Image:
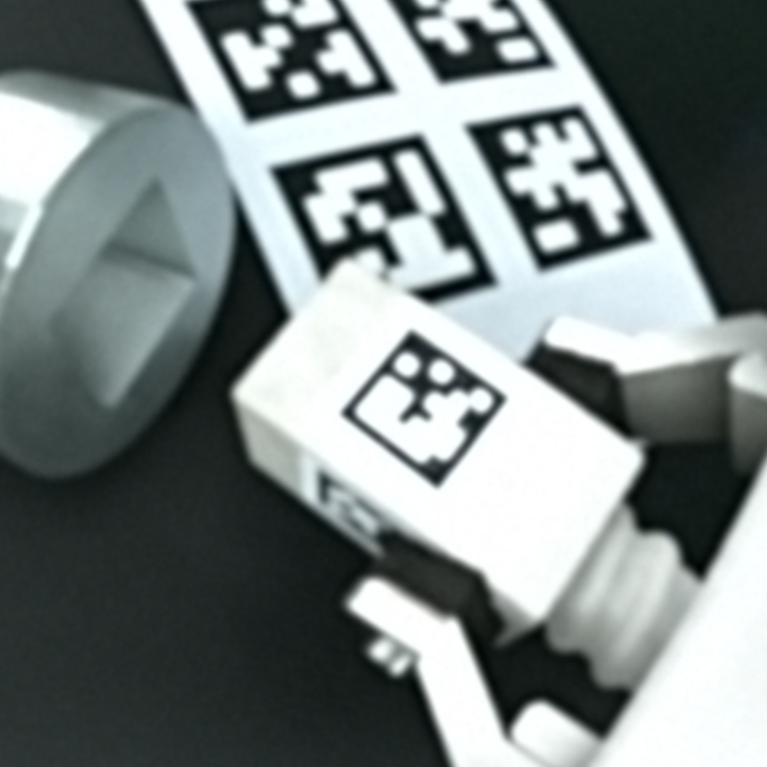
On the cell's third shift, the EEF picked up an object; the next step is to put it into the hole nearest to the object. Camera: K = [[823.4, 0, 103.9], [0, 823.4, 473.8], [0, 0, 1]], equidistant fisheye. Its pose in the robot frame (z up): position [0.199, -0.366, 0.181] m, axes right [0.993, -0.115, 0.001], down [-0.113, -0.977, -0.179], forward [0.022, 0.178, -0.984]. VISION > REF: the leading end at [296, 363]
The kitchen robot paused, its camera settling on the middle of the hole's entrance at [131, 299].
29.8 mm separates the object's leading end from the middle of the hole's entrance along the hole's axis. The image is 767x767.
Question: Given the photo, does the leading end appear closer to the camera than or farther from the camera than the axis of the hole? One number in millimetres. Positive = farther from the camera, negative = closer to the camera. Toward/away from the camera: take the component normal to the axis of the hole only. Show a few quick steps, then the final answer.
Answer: Leading end at [296, 363], hole at [131, 299]
Gap along the axis ≈ 29.8 mm
Pushed straight in, it lands at [154, 302]
Its miss has a component of 22.5 px farther from the camera
Scale that way ≈ 2.69 px/mm
Offset = 22.5 / 2.69 = 8.4 mm
Final answer: 8.4
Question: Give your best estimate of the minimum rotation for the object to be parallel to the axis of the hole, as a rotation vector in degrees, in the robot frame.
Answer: [-4, -1, 8]
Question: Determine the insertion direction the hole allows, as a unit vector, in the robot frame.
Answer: [-0.72, 0.59, -0.36]
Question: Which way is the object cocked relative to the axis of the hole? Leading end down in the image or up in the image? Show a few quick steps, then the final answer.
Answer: Leading end at [296, 363]
50 mm back along its center line: [539, 537]
If it were straight, that would be at [564, 493]
The difference has a component of 50.7 px down in the image
At about 6.35 px/mm, that's 50.7 / 6.35 = 8.0 mm
Its back end leans asin(8.0 / 50) = 9° that way, so its leading end points up in the image
Final answer: up
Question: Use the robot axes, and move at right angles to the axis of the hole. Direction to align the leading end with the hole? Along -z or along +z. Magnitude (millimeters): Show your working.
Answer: Move down in the image ≈ 1.1 mm, along [-0.48, -0.80, -0.37]
Move farther from the camera ≈ -8.4 mm, along [0.51, 0.09, -0.86]
z: 1.1 × -0.37 + -8.4 × -0.86 = 6.8 mm
Final answer: 6.8 mm +z
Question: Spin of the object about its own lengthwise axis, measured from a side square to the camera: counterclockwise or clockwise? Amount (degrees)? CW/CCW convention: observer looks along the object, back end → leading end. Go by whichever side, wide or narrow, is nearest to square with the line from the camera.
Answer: 20 degrees clockwise
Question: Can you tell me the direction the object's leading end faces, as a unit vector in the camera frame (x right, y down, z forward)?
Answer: [-0.71, -0.57, 0.41]
